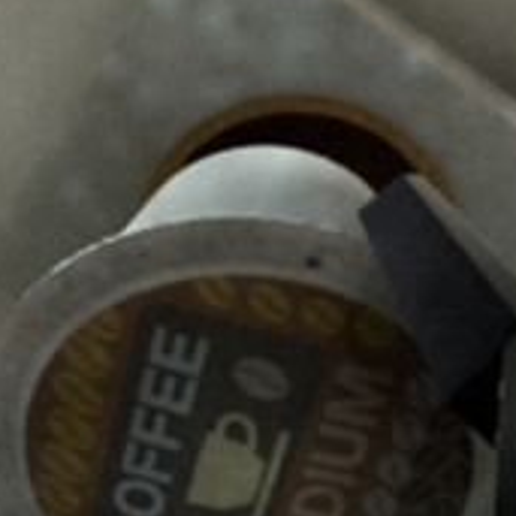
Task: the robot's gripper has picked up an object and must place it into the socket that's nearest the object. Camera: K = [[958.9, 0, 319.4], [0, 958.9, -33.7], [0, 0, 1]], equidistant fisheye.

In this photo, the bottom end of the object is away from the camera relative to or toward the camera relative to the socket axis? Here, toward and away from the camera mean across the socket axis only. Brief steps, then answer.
Leading end at (267, 276), socket at (297, 253)
Gap along the axis ≈ 15.8 mm
Pushed straight in, it lands at (274, 233)
Its miss has a component of 16.4 px toward the camera
Scale that way ≈ 6.23 px/mm
Offset = 16.4 / 6.23 = 2.6 mm
So: toward
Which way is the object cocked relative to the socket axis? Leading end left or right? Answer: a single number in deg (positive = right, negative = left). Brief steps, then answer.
Leading end at (267, 276)
30 mm back along its center line: (254, 393)
If it were straight, that would be at (247, 390)
The difference has a component of 7.5 px right
At about 9.81 px/mm, that's 7.5 / 9.81 = 0.8 mm
Its rear end leans asin(0.8 / 30) = 2° that way, so its leading end points left
So: -2
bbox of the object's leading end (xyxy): [128, 143, 407, 394]
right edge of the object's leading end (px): (406, 292)
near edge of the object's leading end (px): (285, 144)
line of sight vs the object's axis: 24 degrees
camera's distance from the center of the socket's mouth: 14.3 cm
